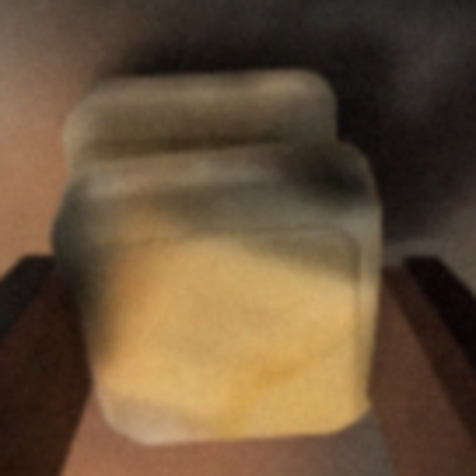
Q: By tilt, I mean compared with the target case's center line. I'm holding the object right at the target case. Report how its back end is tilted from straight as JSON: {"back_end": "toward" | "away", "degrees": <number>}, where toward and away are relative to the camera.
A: {"back_end": "toward", "degrees": 4}
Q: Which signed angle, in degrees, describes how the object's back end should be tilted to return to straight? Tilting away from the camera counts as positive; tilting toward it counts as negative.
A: +4°
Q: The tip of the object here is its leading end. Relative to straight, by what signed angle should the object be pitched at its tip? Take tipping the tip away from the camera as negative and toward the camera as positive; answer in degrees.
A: +4°
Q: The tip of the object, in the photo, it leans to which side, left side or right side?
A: left
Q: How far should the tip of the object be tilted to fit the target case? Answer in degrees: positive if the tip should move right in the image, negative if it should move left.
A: +9°
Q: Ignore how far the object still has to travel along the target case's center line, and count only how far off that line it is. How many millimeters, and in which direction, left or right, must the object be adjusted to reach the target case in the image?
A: 5 mm, left
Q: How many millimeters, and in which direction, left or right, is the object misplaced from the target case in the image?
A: 5 mm, right
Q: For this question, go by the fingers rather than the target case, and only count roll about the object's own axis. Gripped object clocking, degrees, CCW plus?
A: +7°
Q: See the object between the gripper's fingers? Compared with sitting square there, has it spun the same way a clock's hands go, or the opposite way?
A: It has spun the opposite way to a clock's hands, by 7°.
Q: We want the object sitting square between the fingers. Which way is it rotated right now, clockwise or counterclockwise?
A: Right now it's rotated counterclockwise, by 7°.
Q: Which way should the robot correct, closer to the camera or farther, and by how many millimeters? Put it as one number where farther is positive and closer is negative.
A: +2 mm
